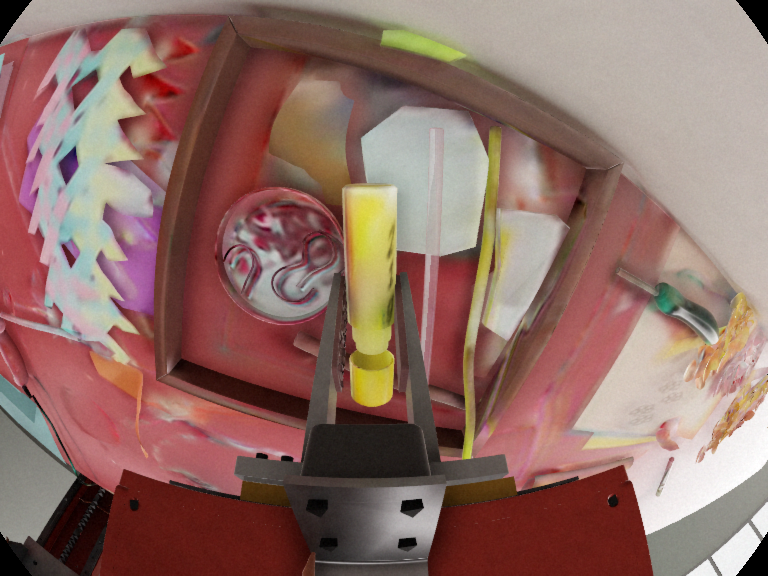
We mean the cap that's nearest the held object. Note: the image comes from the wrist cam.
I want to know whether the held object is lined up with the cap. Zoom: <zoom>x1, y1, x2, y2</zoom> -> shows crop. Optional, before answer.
<zoom>260, 220, 460, 420</zoom>
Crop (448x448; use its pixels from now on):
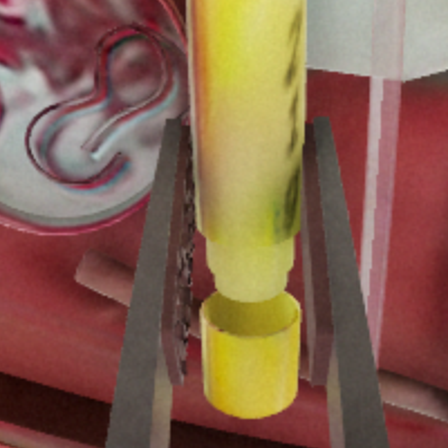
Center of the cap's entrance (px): (250,310)
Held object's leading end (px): (250,281)
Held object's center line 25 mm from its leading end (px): (248,186)
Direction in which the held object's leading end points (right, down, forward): [0.00, 0.92, 0.39]

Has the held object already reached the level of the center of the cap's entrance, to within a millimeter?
No
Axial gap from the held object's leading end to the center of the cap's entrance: 7.3 mm
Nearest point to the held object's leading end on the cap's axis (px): (250,285)
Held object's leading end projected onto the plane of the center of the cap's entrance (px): (250,306)

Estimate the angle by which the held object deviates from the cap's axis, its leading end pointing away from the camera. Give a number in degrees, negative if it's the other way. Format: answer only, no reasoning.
1

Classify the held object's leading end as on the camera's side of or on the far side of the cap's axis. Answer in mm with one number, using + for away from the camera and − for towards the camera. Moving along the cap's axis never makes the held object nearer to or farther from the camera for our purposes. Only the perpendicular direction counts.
1.7

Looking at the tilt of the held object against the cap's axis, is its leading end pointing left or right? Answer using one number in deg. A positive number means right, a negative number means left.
1

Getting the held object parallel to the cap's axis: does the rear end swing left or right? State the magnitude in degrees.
1 degree right
